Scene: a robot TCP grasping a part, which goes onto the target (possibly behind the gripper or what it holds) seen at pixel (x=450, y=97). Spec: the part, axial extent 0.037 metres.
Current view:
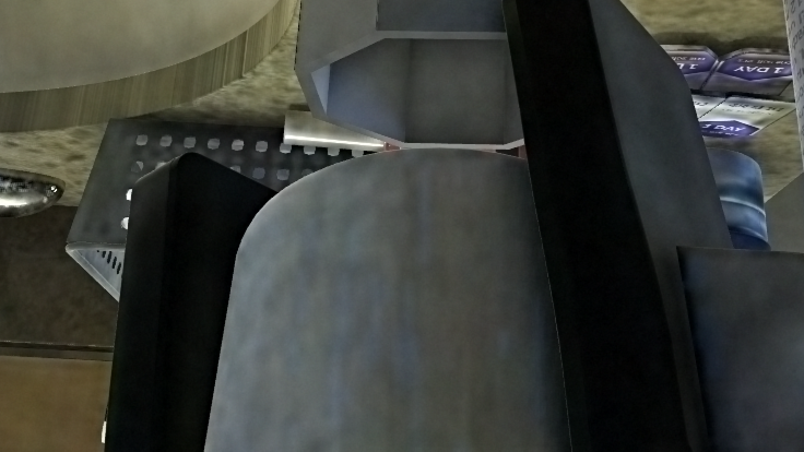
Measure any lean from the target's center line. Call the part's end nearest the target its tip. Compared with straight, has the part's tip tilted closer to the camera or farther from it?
Farther from the camera.
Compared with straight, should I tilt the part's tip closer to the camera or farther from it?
Closer to the camera.
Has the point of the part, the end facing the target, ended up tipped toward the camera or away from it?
Away from it
